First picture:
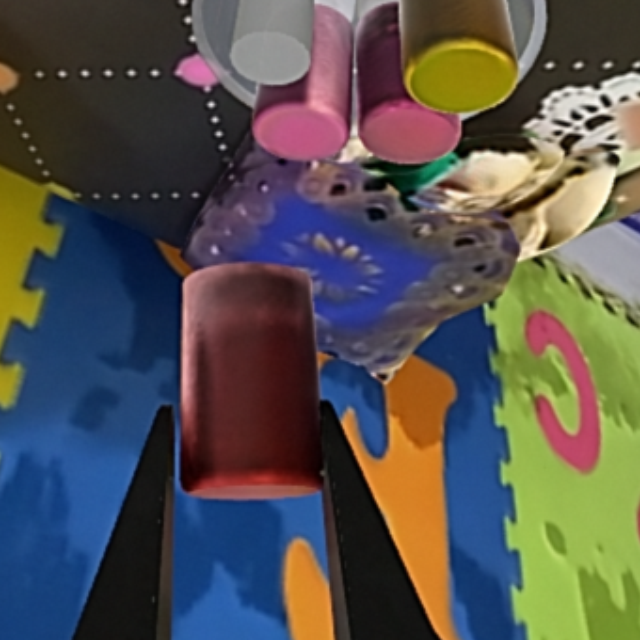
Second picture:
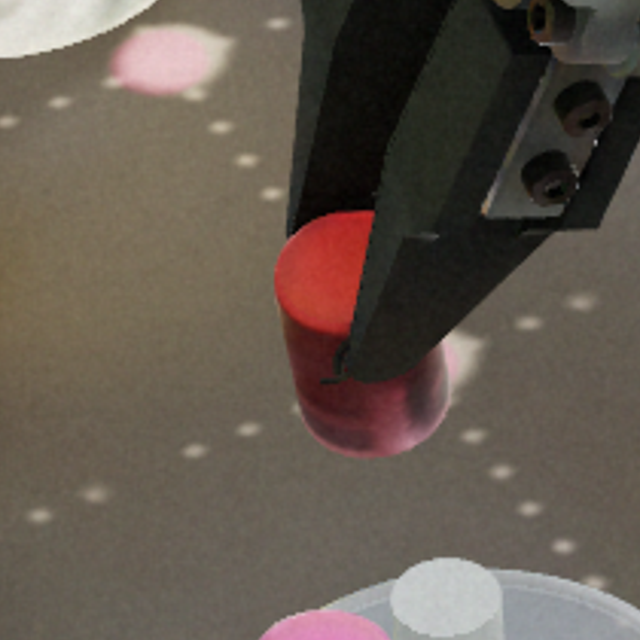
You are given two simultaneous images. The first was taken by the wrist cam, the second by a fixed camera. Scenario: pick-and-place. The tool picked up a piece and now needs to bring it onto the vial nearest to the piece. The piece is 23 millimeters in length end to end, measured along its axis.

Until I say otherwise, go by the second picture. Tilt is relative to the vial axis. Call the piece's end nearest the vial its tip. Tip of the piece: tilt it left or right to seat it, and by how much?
Left by 5°

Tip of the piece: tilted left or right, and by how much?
Right by 5°

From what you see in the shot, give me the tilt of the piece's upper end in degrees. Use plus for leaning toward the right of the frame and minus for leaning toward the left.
-5°

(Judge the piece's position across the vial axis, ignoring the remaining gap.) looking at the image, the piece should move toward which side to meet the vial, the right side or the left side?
the right side

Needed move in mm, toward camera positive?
-1.9 mm

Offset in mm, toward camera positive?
1.9 mm

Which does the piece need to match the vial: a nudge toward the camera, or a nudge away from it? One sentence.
It needs a nudge away from the camera.

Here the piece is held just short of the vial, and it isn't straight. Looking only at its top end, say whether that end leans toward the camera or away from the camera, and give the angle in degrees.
Toward the camera, 10°

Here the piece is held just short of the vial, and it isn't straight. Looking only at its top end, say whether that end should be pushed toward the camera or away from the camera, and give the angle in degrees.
Away from the camera, 10°
